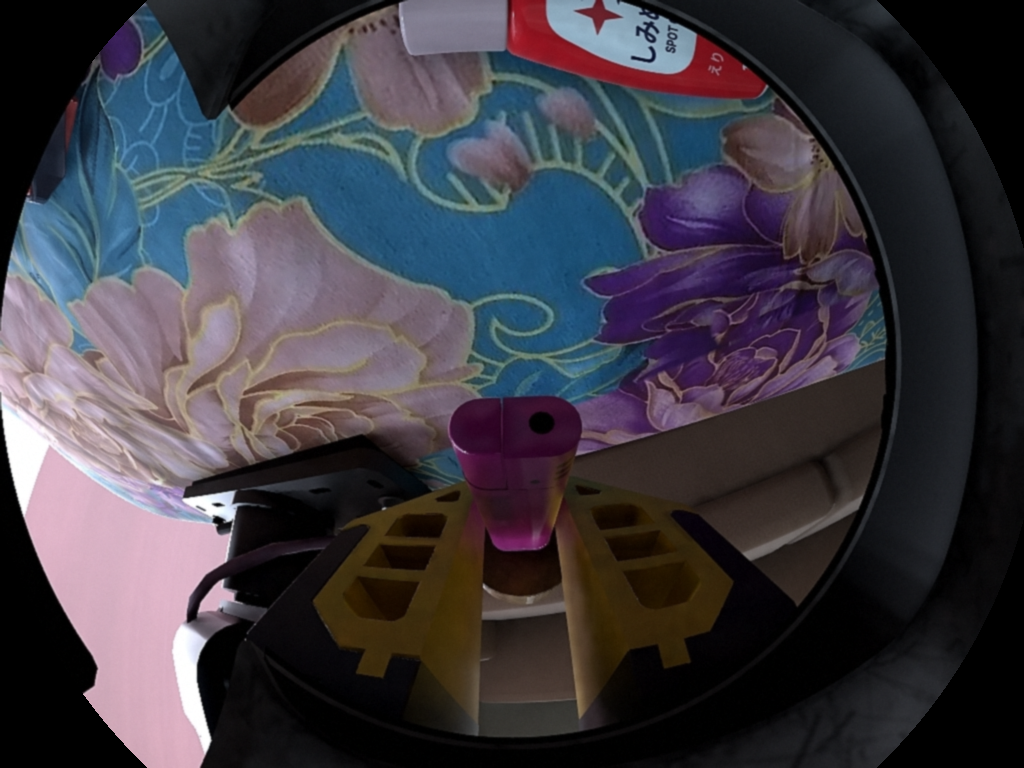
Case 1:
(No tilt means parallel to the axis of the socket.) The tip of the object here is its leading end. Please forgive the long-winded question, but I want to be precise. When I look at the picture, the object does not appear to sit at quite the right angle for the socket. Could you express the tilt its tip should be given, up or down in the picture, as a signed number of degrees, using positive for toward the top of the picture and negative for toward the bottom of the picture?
-3°

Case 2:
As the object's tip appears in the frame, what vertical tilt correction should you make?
Tip tilted down

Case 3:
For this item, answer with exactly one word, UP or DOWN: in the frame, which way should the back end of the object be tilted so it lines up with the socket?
UP
